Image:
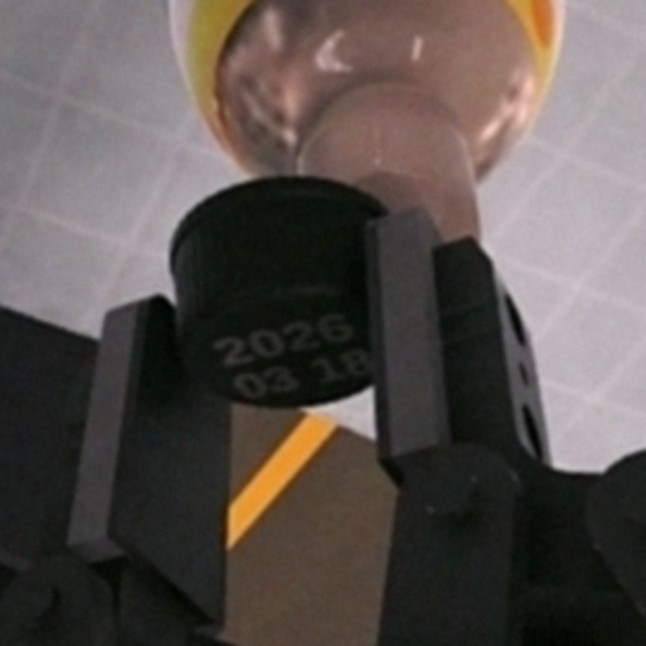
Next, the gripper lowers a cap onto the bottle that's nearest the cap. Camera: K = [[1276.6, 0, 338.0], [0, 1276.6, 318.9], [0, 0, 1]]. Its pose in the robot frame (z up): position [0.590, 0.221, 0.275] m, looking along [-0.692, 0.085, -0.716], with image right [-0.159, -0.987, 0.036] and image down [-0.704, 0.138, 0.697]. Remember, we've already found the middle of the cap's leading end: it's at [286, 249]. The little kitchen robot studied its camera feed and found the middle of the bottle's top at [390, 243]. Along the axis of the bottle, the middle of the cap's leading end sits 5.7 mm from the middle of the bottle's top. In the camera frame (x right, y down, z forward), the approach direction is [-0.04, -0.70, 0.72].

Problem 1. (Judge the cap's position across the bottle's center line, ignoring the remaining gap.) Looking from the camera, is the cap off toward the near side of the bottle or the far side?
Near side
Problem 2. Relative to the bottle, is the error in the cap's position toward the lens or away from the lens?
Toward the lens
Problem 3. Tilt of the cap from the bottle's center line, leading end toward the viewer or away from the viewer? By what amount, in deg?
12° toward
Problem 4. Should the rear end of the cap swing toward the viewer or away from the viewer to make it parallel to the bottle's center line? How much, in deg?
12° toward
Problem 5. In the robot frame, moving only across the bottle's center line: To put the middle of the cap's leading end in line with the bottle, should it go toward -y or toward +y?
-y
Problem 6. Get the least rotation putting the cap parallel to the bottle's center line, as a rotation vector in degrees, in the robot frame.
[-1, 12, 0]
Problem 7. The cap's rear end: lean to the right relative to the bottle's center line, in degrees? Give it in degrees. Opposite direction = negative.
2
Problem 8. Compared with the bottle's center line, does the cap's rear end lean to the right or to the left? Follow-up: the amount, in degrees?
2° right
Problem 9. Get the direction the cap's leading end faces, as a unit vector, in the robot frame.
[0.20, 0.01, -0.98]
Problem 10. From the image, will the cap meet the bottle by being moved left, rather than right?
No
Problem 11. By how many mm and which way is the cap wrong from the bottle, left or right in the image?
14 mm left
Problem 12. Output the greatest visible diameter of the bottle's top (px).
180
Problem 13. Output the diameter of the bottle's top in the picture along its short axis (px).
137
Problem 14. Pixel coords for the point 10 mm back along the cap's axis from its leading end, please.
[290, 312]
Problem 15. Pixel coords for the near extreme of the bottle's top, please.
[389, 170]
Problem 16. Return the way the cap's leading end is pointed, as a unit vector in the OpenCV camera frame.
[-0.08, -0.82, 0.56]
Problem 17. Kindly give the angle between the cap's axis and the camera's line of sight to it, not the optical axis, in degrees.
53
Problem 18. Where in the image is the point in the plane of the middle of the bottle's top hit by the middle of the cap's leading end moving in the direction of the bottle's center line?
[286, 221]
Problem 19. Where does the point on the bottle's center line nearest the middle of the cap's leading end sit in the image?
[393, 271]
